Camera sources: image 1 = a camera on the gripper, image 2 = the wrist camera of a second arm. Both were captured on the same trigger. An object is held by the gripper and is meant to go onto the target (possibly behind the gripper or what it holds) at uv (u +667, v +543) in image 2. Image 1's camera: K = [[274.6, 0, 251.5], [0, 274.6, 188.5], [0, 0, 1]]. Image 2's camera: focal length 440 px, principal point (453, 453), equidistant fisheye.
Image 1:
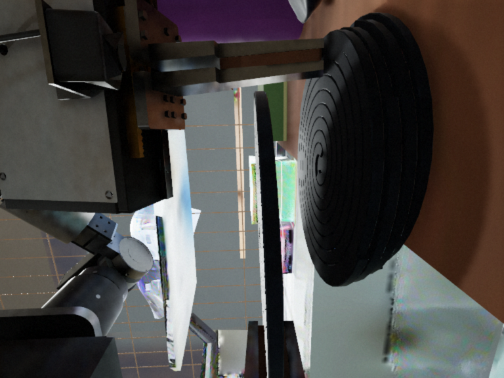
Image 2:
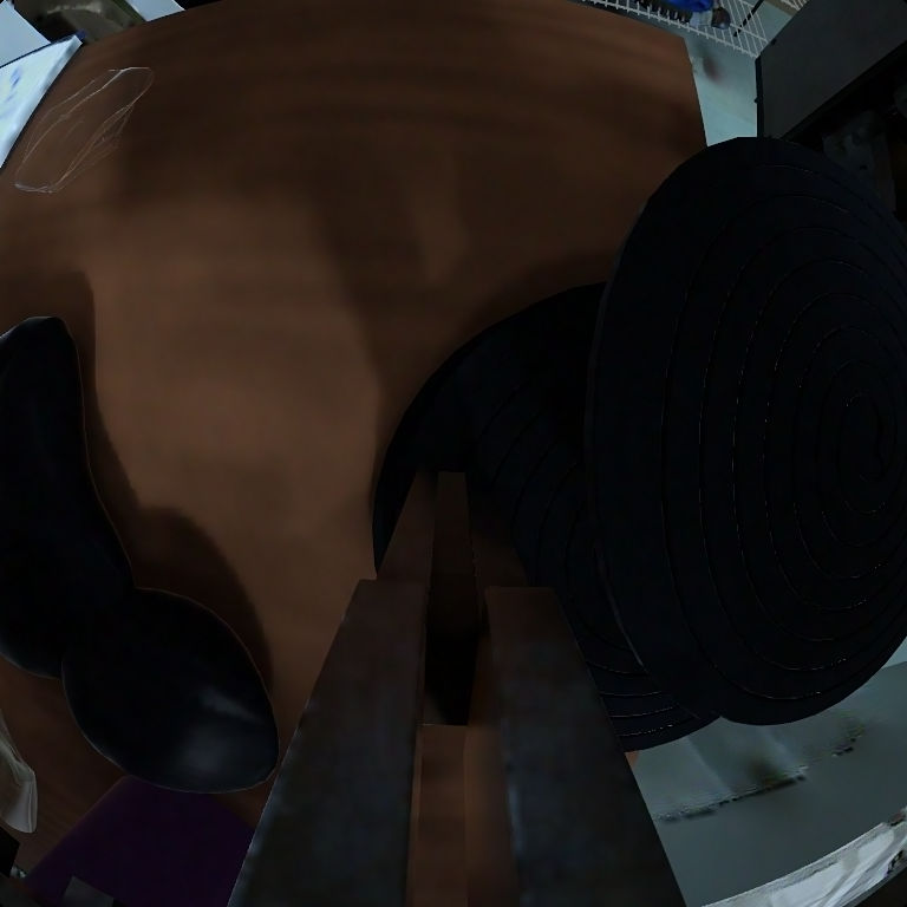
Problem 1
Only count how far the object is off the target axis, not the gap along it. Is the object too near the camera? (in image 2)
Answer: No

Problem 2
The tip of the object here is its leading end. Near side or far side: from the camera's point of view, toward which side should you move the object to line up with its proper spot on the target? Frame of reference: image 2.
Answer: Near side

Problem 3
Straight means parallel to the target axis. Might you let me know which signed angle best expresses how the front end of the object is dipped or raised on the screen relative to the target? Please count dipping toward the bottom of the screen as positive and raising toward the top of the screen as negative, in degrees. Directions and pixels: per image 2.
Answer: -2°

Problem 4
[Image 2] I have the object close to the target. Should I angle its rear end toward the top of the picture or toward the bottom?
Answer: Top

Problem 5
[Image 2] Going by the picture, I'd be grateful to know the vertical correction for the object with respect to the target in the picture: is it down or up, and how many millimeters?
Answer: Down, 28 mm

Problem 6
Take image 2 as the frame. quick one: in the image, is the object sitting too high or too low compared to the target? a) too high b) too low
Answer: a
